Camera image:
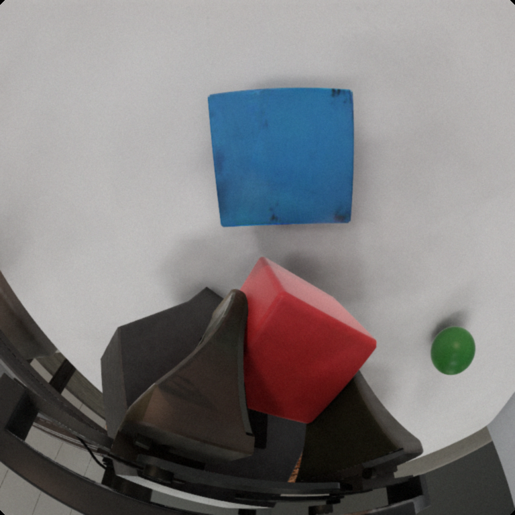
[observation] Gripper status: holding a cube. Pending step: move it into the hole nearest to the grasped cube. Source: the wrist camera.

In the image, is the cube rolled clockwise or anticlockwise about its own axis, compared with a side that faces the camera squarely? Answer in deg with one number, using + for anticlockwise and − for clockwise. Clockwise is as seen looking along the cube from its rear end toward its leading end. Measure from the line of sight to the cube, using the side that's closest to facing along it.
30.2

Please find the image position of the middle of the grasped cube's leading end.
(257, 377)

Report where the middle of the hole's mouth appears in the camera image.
(231, 393)

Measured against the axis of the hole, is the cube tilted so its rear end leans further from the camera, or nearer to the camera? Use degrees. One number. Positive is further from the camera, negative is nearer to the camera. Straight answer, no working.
8.0

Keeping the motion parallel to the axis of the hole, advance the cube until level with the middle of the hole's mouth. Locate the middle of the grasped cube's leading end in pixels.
(233, 391)

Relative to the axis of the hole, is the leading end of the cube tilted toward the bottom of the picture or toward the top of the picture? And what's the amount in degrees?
17.4° down

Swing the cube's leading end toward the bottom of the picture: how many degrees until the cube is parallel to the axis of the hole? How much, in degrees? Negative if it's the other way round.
-17.4

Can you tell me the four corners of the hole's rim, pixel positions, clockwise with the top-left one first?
(201, 335), (269, 374), (266, 450), (175, 417)

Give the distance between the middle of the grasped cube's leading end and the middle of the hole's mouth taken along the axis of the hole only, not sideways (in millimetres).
19.3

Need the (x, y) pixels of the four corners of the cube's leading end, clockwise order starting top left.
(213, 331), (286, 363), (309, 426), (209, 397)

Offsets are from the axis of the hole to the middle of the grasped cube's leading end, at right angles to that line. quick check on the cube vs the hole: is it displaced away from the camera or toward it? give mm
away from the camera, 2.3 mm

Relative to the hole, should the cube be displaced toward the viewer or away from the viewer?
Toward the viewer
